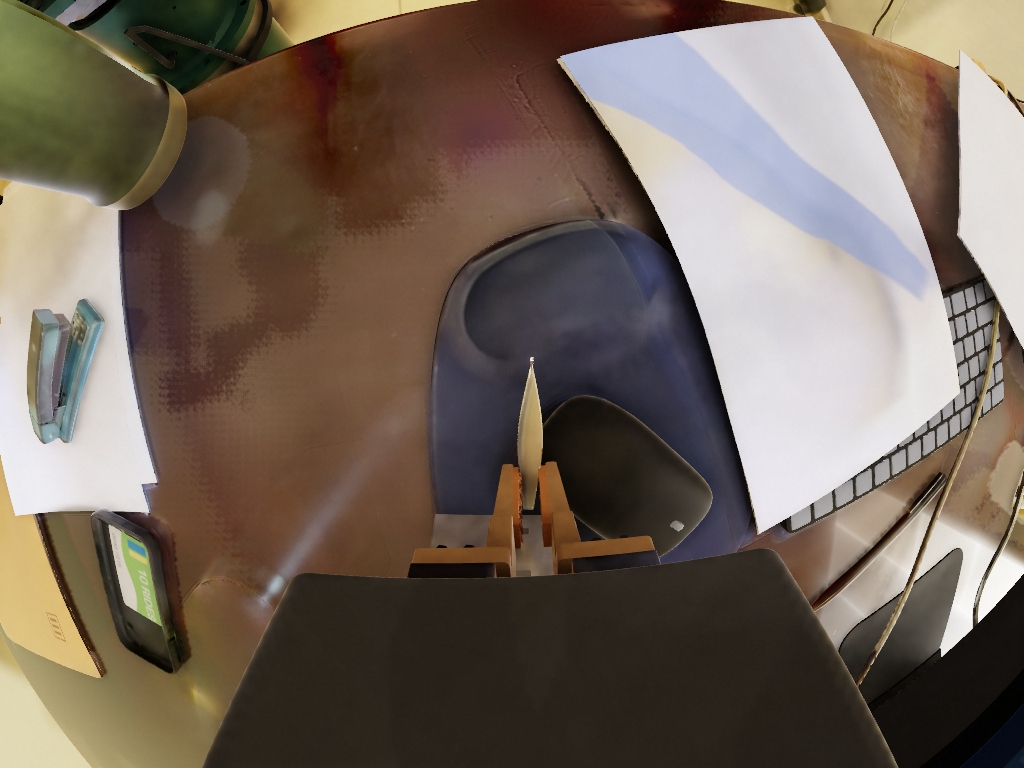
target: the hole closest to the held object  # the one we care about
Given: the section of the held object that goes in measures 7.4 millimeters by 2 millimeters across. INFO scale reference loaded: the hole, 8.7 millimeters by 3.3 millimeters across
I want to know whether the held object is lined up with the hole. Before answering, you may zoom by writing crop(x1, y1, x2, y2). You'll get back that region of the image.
crop(460, 450, 570, 560)
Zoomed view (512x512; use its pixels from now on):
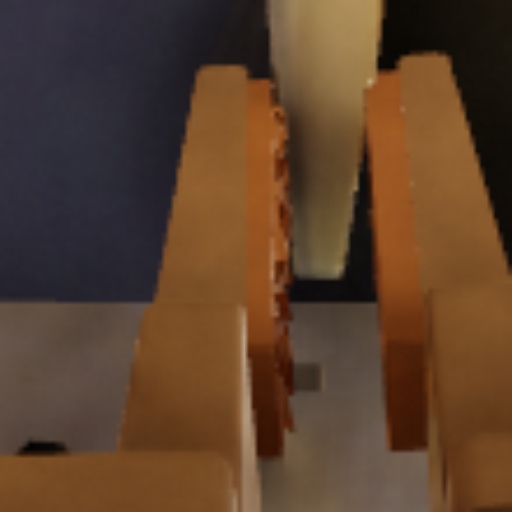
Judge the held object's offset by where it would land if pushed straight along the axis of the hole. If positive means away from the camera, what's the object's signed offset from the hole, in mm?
+2.1 mm
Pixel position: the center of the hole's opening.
(279, 378)
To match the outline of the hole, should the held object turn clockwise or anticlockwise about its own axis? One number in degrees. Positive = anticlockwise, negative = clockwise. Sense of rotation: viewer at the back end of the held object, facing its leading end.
1
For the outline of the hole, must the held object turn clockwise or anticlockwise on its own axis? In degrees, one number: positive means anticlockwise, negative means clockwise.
1
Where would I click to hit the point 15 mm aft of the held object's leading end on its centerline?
(321, 145)
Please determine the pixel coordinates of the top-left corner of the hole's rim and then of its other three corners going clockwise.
(234, 364), (325, 364), (326, 391), (233, 392)
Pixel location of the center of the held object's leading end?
(318, 271)
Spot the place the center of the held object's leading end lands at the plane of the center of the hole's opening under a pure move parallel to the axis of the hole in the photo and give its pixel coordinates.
(316, 361)
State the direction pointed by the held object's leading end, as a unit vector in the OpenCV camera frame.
[0.00, 0.89, 0.45]
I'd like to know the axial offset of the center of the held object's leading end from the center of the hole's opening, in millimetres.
13.8
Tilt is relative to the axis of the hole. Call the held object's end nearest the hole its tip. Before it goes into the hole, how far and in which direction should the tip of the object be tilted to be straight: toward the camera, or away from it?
8° away from the camera
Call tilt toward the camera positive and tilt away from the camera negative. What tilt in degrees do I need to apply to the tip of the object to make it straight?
-8°
